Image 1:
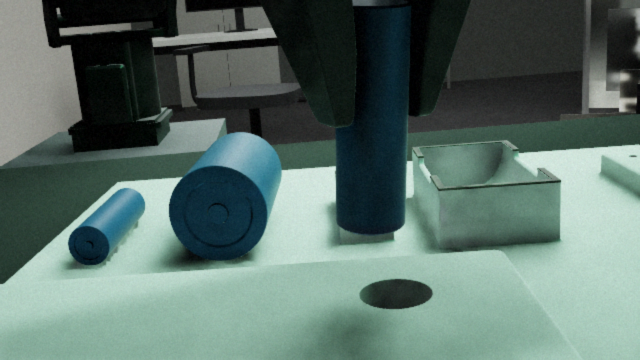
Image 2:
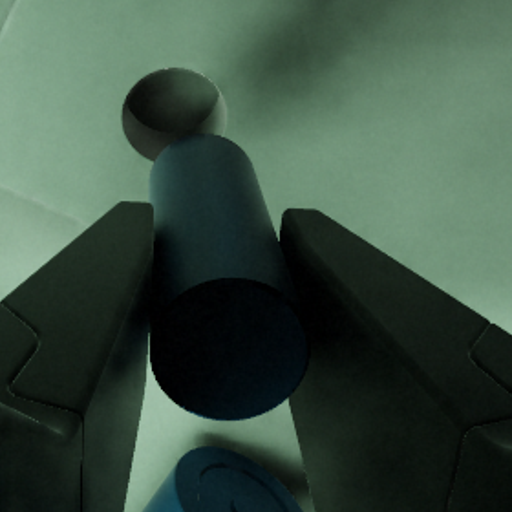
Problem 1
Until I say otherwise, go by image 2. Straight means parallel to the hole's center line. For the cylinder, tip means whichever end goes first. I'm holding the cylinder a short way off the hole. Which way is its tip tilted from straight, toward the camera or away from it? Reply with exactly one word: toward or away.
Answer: away

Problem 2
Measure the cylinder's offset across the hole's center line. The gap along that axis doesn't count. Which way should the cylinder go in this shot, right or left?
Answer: It should go left.

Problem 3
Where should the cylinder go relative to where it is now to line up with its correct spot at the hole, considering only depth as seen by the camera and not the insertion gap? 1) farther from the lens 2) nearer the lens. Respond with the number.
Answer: 2

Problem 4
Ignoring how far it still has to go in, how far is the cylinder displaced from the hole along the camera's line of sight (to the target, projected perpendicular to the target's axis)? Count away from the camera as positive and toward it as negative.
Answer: +3.9 mm
